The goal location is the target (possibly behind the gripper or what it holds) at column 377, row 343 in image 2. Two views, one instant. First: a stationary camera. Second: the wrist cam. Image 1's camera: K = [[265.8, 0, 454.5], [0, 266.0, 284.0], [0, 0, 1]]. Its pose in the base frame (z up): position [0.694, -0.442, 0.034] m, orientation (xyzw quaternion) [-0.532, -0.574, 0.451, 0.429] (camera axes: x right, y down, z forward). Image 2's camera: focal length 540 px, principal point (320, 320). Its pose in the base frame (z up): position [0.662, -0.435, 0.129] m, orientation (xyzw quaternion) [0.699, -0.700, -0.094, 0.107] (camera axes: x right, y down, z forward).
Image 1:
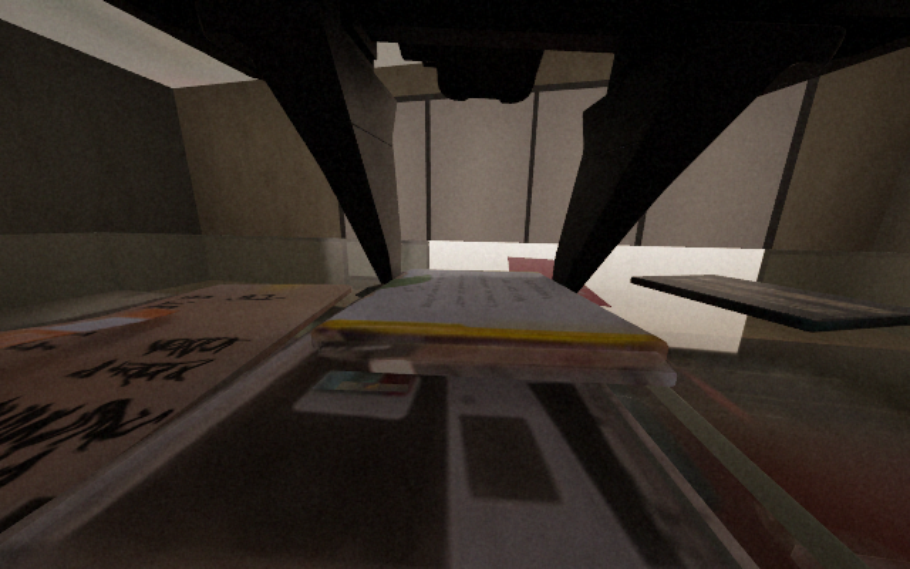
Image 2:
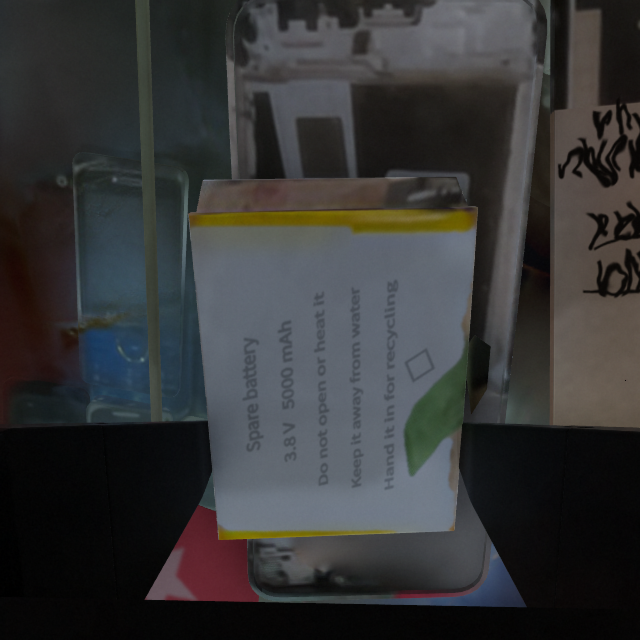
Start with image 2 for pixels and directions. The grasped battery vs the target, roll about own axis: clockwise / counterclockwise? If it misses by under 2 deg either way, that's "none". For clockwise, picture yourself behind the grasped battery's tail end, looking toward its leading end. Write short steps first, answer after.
Across its leading end, its midline runs from (206, 374) to (462, 368)
Matched to the target, that would run from (206, 371) to (462, 371)
So it's rolled about 1° counterclockwise
Answer: none
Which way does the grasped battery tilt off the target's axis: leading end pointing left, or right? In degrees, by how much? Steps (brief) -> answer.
Leading end at (334, 371)
10 mm back along its center line: (336, 390)
If it were straight, that would be at (336, 388)
The difference has a component of 0.7 px left
At about 4.57 px/mm, that's 0.7 / 4.57 = 0.2 mm
Its tail end leans asin(0.2 / 10) = 1° that way, so its leading end points right
Answer: right, 1 deg
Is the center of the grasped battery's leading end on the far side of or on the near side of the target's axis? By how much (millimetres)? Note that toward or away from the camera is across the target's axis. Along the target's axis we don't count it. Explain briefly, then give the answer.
Image 2: leading end at (334, 371), target at (377, 343)
Image 1: leading end at (476, 303), target at (441, 318)
Let g be the gap along the axis, d the offset away from image 2's camera, and s the offset to the right in image 2
s ≈ -11.5 mm
In image 2 it looks 2.8 mm out along the axis: 0.34 g + 0.93 d + 0.12 s = 2.8
In image 1 it looks 4.6 mm out along the axis: 0.94 g + 0.34 d - 0.04 s = 4.6
Solving: g = 3.2 mm, d = 3.3 mm
Answer: far side, 3.3 mm
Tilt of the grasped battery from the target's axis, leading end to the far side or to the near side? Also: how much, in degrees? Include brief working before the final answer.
If it were straight, the grasped battery would be seen about 22° from end-on
It's seen about 24° from end-on
Its tail end leans 24 - 22 = 2° to the far side, so its leading end points to the near side
Answer: near side, 2 deg
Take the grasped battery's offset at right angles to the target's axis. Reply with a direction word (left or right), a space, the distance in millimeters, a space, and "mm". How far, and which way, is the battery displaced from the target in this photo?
left 11.5 mm
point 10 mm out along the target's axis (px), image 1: (441, 285)
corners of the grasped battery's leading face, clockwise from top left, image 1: (286, 370), (410, 277), (537, 281), (698, 389)
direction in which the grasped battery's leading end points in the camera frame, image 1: [-0.02, 0.98, 0.19]
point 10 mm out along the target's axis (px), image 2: (382, 357)
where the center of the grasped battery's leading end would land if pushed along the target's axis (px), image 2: (334, 366)
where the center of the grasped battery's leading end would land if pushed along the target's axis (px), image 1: (476, 312)
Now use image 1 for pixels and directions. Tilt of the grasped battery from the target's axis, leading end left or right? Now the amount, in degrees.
0 deg
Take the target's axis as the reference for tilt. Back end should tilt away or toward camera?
toward
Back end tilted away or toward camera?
away
